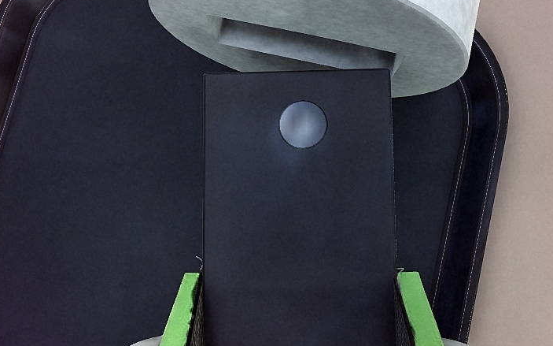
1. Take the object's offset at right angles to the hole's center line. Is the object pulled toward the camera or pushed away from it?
pushed
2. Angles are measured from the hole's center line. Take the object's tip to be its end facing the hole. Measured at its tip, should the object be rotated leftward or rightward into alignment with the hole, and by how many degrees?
Rightward, 13°
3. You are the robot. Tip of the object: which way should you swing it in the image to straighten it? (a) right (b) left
a
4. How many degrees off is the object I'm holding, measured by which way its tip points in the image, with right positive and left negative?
-13°
